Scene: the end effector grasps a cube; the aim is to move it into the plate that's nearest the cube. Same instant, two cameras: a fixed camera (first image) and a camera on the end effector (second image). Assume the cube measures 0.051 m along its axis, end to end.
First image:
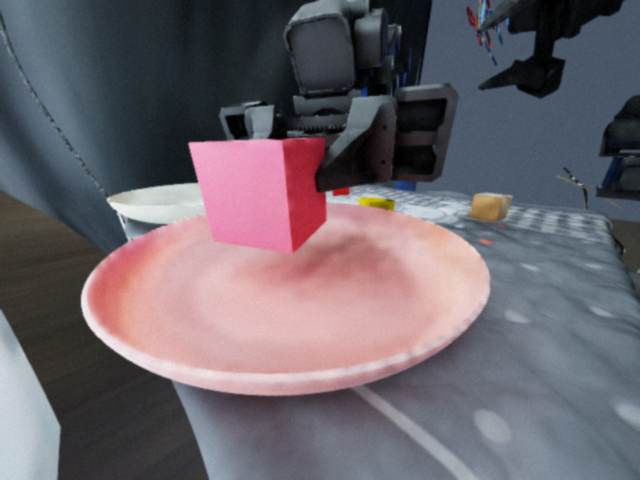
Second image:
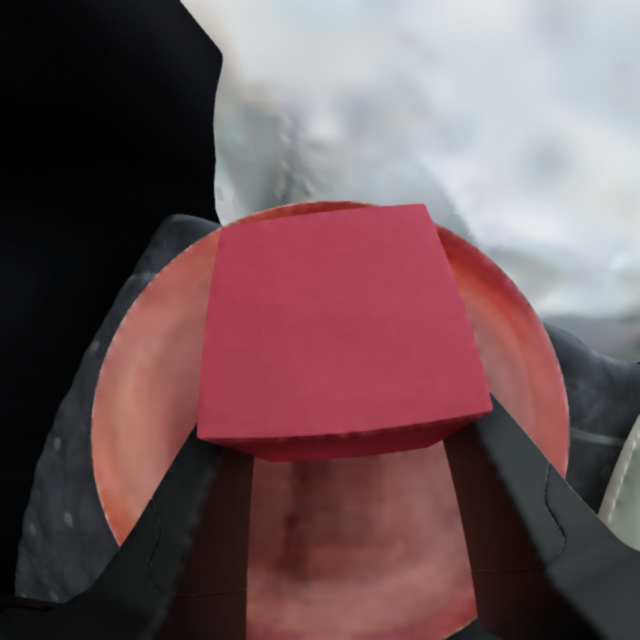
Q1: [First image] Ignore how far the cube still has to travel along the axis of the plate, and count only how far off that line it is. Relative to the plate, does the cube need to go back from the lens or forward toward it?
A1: Back from the lens, 2 mm.

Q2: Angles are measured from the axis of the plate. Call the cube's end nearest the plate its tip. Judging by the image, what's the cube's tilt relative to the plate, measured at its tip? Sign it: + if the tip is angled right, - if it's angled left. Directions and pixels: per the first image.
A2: 2°

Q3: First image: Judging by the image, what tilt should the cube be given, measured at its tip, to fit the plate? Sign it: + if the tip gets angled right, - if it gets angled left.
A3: -2°

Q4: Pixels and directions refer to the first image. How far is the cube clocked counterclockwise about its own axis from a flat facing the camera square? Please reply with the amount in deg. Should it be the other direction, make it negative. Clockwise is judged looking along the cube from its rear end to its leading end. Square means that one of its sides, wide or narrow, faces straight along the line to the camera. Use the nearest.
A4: -34

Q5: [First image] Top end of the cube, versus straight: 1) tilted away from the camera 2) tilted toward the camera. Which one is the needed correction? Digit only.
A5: 1

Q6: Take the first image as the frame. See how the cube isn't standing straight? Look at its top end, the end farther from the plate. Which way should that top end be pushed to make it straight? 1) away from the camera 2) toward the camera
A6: 1
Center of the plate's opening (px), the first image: x=299, y=233
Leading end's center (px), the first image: x=275, y=230
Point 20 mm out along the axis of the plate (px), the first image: x=298, y=202
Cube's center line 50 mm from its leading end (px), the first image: x=264, y=141
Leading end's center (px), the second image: x=342, y=383
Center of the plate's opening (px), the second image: x=309, y=414
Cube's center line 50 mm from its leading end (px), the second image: x=331, y=301
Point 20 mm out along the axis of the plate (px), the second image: x=298, y=405
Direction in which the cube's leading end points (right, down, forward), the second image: [0.11, 0.49, 0.87]
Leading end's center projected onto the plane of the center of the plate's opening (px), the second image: x=343, y=385
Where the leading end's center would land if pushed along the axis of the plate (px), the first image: x=275, y=235

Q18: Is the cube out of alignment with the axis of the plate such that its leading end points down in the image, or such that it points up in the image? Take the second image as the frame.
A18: Down

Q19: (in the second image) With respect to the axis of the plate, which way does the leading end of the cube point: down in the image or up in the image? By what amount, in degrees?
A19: Down, 4°
